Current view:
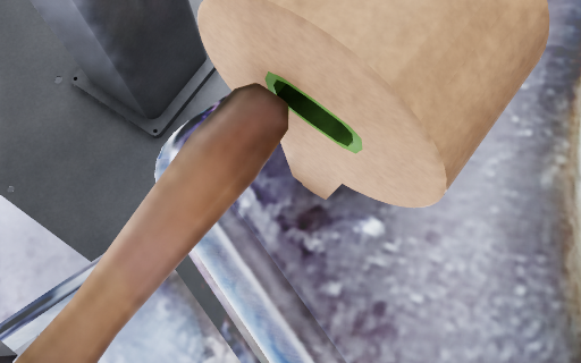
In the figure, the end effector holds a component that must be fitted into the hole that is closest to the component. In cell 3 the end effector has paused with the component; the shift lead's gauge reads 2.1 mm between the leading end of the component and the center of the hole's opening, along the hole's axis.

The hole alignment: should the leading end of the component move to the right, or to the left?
Right

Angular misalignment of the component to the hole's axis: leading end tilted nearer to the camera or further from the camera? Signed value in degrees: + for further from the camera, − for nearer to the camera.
+2

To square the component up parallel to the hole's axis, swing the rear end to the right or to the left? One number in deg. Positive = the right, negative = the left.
-2

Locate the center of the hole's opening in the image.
(312, 113)

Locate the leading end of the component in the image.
(273, 93)

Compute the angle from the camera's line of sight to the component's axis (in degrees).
69

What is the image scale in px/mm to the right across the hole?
3.9

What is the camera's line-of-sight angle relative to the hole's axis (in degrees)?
70

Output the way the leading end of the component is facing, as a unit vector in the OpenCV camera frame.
[0.58, -0.77, 0.26]

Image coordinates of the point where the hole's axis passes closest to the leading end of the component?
(307, 119)

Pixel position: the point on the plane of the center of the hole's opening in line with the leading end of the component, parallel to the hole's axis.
(278, 87)
